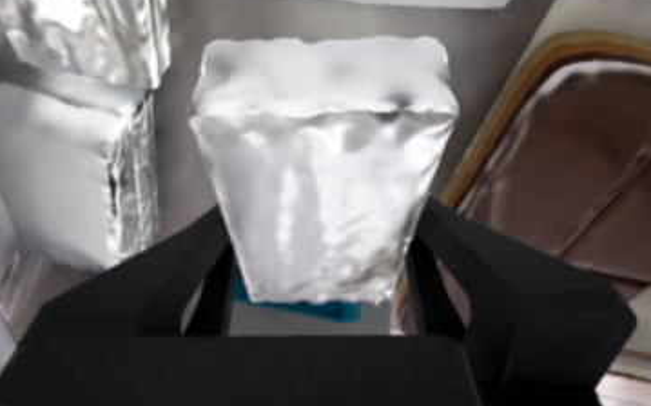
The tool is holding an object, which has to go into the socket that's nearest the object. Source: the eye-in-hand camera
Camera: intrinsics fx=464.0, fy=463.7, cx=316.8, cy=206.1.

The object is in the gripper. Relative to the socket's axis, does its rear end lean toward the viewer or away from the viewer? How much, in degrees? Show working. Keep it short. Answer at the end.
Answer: Leading end at [320, 276]
50 mm back along its center line: [321, 210]
If it were straight, that would be at [350, 192]
The difference has a component of 22.8 px toward the viewer
At about 2.23 px/mm, that's 22.8 / 2.23 = 10.2 mm
Its rear end leans asin(10.2 / 50) = 12° that way, so its leading end points away from the viewer
So: toward, 12°

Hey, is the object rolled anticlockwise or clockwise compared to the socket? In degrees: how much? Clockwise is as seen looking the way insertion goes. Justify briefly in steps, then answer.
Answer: Across its leading end, its midline runs from [253, 276] to [387, 277]
Matched to the socket, that would run from [254, 269] to [387, 284]
So it's rolled about 7° anticlockwise
So: anticlockwise, 7°

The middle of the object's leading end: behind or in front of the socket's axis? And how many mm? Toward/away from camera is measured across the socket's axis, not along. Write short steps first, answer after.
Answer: Leading end at [320, 276], socket at [292, 280]
Gap along the axis ≈ 24.6 mm
Pushed straight in, it lands at [309, 307]
Its miss has a component of 19.8 px toward the viewer
Scale that way ≈ 1.91 px/mm
Offset = 19.8 / 1.91 = 10.4 mm
So: in front, 10.4 mm
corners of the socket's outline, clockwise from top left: [236, 243], [356, 267], [353, 321], [221, 295]
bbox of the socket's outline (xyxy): [221, 243, 356, 321]
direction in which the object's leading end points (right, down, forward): [0.00, 0.54, 0.84]
